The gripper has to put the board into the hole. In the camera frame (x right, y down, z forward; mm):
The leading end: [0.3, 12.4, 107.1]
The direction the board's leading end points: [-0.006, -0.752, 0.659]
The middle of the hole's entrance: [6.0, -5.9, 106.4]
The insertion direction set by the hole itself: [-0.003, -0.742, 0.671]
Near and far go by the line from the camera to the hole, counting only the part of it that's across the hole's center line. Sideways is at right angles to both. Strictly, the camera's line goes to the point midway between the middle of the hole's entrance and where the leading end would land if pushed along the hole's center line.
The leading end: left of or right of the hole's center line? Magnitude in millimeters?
Left, 6.2 mm
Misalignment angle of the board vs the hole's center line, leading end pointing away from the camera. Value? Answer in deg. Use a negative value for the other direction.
-0.9
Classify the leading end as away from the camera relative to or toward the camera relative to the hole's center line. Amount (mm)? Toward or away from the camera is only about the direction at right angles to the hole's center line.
Away, 12.6 mm
